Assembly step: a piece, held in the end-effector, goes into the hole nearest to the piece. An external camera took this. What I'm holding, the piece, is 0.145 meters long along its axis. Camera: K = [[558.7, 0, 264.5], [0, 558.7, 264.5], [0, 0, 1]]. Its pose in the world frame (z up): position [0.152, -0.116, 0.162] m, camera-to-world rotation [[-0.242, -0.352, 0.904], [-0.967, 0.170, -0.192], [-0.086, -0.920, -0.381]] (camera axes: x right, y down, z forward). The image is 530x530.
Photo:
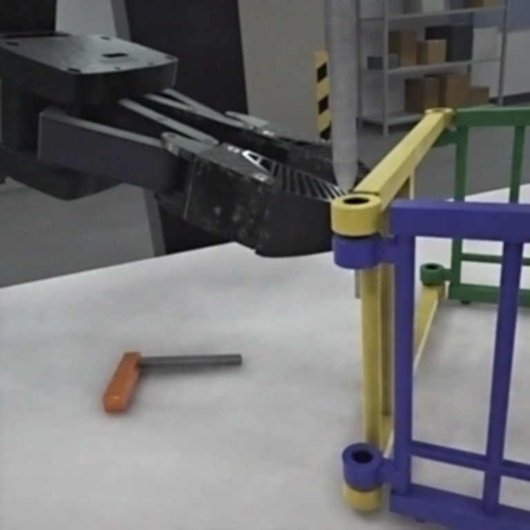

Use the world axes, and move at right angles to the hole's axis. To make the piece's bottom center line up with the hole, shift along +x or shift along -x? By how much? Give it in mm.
+x, 8.0 mm
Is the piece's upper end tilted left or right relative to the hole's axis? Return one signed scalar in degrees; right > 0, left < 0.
-1
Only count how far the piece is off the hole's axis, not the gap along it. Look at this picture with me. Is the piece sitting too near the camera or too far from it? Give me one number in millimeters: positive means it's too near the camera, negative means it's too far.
+9.6 mm
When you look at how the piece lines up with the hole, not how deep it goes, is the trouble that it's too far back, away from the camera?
No
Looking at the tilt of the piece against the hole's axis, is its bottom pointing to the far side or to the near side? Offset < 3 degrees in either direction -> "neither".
neither
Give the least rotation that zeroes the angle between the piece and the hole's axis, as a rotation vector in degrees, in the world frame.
[0, -2, 0]
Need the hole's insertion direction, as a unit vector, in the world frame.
[0.00, 0.00, -1.00]
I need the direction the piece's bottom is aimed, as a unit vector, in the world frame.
[-0.03, 0.00, -1.00]
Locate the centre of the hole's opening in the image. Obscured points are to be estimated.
x=356, y=200
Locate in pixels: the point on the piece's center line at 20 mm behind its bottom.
x=343, y=109
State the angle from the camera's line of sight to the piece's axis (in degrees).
77 degrees
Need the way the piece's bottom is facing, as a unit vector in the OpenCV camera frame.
[0.09, 0.93, 0.35]
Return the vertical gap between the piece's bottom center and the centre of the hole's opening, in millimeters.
6.2 mm
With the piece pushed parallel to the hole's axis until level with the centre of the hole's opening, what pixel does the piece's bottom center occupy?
x=347, y=211
